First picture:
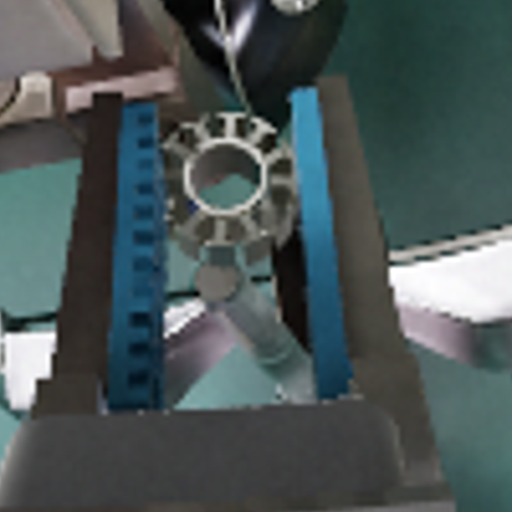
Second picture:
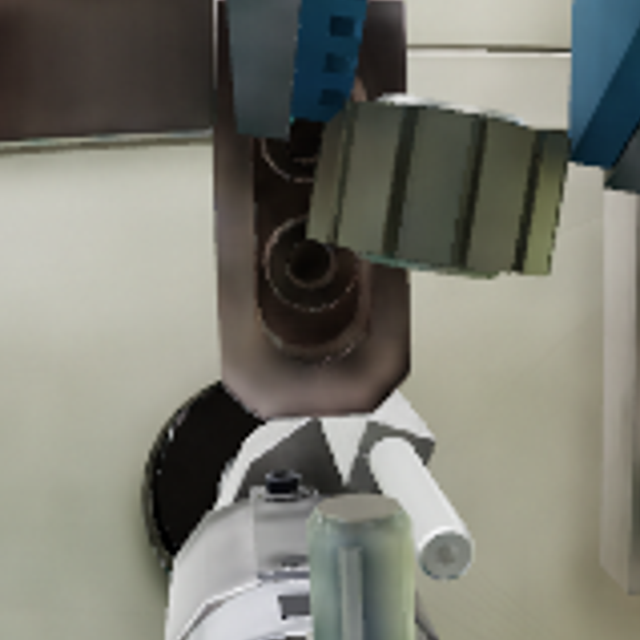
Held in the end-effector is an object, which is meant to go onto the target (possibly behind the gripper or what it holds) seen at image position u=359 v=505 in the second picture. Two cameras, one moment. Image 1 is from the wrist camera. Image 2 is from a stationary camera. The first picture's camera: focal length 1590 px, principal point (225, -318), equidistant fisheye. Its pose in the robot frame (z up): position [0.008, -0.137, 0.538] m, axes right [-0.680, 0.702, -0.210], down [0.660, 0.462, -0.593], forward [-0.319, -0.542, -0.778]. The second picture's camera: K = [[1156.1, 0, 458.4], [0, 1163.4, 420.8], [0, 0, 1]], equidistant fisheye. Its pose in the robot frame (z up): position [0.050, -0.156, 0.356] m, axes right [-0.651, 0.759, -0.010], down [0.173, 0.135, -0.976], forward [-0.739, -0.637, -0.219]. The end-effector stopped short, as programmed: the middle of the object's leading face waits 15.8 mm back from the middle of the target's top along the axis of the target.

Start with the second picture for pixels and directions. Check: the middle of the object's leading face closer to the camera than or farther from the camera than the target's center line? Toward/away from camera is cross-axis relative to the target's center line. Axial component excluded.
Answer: Farther
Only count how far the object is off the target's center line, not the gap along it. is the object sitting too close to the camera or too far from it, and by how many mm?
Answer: too far from the camera, 5.2 mm
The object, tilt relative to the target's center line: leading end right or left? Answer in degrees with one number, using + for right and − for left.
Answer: -9.9
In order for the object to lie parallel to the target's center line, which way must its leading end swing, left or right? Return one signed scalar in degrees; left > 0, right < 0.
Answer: -9.9
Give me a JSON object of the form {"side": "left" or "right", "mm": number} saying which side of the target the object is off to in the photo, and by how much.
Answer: {"side": "right", "mm": 5.0}
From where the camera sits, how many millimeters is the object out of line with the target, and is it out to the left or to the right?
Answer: 5.0 mm, to the right
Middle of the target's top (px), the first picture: (216, 279)
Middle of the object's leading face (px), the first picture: (228, 205)
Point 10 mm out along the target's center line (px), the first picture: (199, 259)
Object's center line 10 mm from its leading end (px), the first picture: (225, 179)
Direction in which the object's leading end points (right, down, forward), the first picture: [0.04, 0.61, 0.79]
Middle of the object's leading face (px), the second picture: (426, 266)
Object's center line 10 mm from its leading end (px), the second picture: (448, 126)
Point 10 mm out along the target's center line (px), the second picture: (354, 361)
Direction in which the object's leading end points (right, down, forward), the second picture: [-0.16, 0.97, 0.20]
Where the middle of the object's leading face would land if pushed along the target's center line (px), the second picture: (429, 483)
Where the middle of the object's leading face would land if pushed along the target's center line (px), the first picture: (253, 241)
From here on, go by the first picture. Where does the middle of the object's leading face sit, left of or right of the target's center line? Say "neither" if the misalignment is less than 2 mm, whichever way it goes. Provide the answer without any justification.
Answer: Right
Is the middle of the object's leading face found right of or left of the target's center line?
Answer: Right
